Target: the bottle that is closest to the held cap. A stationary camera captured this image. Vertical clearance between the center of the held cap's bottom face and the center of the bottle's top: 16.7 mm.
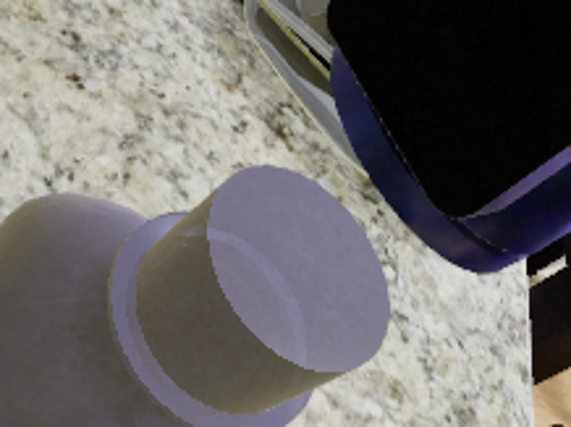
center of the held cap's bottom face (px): x=429, y=149
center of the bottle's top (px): x=306, y=263
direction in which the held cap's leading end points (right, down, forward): [-0.72, 0.57, 0.40]
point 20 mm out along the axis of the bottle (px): x=436, y=171
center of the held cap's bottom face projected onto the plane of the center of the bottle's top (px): x=331, y=222
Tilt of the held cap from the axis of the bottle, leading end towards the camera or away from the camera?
towards
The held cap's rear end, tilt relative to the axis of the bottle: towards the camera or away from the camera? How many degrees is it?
away, 4°
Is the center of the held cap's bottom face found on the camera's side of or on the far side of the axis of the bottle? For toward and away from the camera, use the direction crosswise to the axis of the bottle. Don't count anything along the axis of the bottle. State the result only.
far side
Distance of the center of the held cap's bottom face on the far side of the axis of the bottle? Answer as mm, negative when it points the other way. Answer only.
8
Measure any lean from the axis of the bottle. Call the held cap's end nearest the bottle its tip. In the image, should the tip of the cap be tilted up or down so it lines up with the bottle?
down
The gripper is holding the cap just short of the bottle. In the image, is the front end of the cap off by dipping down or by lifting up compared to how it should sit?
up
